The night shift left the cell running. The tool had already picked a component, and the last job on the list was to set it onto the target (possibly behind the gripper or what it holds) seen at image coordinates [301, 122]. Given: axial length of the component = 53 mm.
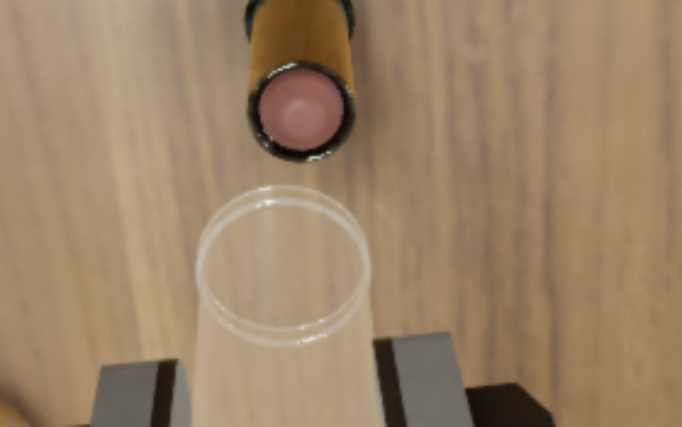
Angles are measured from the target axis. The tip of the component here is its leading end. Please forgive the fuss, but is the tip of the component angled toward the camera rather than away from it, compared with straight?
Yes
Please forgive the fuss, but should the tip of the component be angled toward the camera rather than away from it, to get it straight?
No
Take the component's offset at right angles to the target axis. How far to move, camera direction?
4.3 mm away from the camera.
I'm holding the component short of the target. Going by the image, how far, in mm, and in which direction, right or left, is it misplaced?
2.3 mm, left
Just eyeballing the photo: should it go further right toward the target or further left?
It should go further right.
